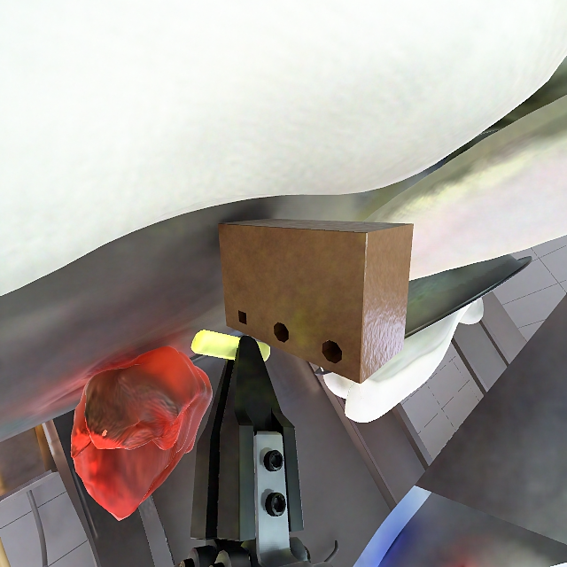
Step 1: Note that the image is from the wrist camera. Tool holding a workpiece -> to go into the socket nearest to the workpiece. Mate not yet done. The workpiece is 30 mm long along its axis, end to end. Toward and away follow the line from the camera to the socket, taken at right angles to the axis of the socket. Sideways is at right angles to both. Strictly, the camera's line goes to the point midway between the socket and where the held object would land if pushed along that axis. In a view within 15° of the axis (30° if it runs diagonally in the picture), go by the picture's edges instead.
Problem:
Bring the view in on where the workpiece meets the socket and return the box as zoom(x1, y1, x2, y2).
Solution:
zoom(190, 300, 330, 440)
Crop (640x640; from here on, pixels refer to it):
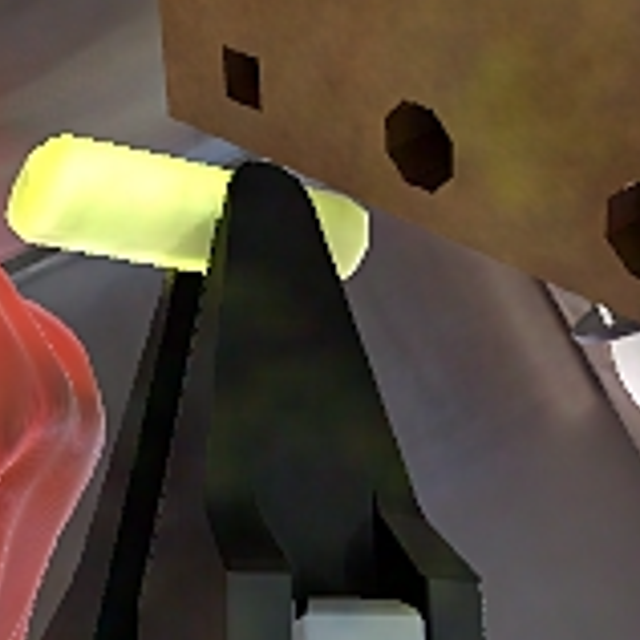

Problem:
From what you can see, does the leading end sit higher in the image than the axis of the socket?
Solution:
no

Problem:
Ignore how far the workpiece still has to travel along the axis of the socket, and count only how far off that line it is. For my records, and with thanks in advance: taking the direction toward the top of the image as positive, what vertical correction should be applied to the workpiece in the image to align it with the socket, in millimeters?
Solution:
+5.2 mm

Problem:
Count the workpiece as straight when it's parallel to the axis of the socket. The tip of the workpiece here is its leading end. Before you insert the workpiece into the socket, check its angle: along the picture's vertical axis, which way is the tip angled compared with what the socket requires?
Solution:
Down
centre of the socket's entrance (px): (418, 146)
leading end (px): (349, 243)
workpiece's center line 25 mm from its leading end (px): (85, 190)
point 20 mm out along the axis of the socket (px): (254, 221)
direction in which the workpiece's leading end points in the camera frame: [0.82, 0.28, 0.50]
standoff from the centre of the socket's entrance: 11.4 mm
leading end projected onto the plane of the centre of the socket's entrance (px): (438, 198)
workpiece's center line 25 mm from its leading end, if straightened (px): (111, 362)
